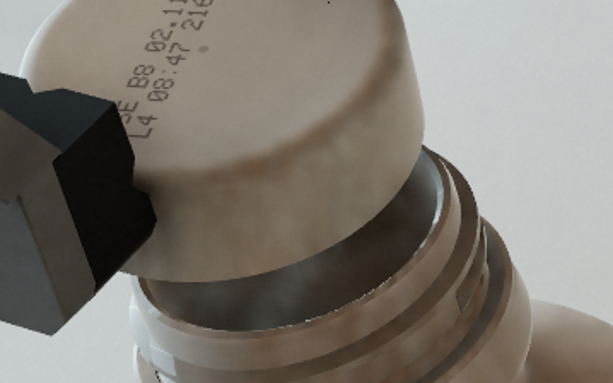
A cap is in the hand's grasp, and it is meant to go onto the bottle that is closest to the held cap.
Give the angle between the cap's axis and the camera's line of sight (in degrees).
50
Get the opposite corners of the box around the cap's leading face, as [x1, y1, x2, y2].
[38, 22, 424, 285]
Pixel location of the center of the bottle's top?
(288, 226)
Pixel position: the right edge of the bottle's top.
(449, 167)
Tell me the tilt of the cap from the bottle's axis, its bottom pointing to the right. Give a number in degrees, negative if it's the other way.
-5
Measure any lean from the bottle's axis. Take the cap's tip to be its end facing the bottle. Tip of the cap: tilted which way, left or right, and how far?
5° to the left
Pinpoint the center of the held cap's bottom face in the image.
(230, 149)
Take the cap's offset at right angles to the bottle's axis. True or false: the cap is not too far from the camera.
False
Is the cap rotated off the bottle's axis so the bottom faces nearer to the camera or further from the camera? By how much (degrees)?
7° further
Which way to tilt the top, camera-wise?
Away from the camera.
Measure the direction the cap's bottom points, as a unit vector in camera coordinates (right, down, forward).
[0.20, 0.71, 0.68]
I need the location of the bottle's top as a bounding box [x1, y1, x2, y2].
[127, 121, 453, 339]
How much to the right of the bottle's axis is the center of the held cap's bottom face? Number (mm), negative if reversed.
-2.7
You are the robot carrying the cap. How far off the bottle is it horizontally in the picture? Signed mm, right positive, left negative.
-2.7 mm
